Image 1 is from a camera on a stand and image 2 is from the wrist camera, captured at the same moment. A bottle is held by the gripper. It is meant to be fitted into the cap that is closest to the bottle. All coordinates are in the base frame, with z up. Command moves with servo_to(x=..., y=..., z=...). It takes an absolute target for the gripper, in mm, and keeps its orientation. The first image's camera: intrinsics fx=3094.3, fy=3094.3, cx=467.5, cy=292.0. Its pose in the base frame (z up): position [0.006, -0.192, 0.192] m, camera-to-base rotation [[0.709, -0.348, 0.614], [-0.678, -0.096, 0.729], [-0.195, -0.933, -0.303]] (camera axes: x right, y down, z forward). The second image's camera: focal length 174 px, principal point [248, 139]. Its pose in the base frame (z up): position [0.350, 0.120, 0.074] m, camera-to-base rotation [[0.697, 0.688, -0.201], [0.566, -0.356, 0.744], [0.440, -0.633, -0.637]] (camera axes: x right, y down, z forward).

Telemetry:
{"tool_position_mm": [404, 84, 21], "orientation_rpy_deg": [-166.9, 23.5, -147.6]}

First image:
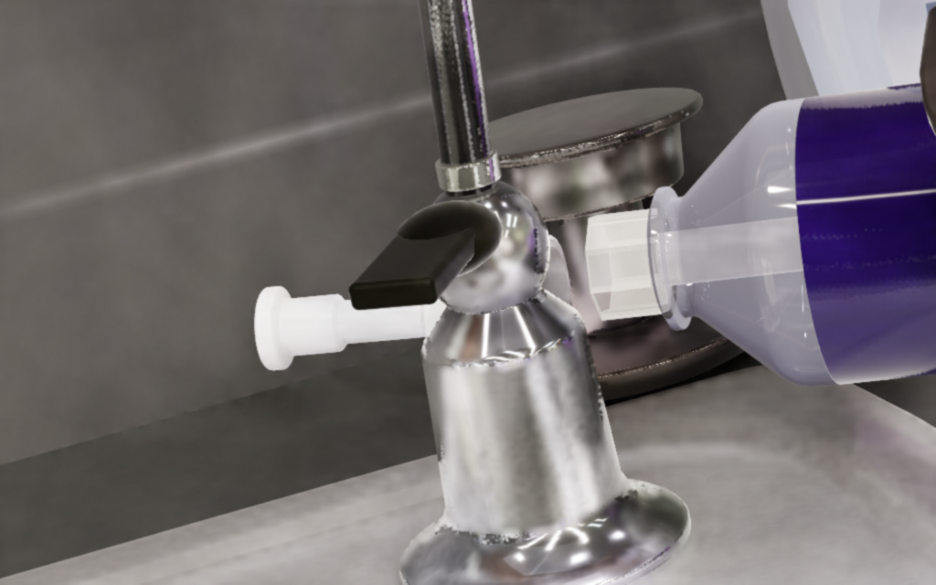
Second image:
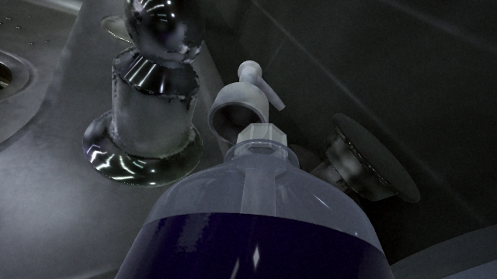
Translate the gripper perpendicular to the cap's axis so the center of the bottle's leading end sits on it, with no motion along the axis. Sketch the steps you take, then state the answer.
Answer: Now at [404, 84, 21]
Move by [-9, -5, -3]
x: 404 - 9 = 395
y: 84 - 5 = 79
z: 21 - 3 = 18
Answer: servo_to(x=395, y=79, z=18)
